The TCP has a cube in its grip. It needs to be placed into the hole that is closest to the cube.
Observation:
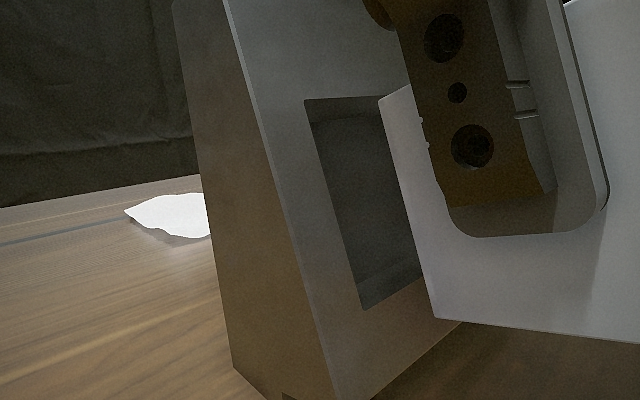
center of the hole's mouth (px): [404, 183]
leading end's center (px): [465, 187]
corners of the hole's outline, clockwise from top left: [302, 99], [433, 92], [476, 243], [363, 312]
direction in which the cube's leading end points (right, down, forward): [-0.59, 0.16, 0.79]
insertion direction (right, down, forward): [-0.60, 0.17, 0.78]
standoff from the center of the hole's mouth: 0.012 m
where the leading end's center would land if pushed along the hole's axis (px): [427, 195]
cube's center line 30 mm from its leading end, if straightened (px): [599, 158]

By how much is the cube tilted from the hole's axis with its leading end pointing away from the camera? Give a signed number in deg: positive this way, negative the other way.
+1

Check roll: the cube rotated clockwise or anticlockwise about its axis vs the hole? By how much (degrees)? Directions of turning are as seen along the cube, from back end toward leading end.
clockwise, 1 deg

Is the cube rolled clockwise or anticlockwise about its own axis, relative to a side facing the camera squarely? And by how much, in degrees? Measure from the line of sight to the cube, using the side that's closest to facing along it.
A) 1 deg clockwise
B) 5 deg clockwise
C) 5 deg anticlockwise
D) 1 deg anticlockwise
C

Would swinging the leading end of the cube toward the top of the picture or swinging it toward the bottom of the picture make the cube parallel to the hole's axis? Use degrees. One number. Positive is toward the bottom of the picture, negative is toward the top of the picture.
+1

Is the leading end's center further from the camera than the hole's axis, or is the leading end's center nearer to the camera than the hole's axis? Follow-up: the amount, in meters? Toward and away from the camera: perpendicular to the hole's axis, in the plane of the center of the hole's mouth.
further, 0.009 m
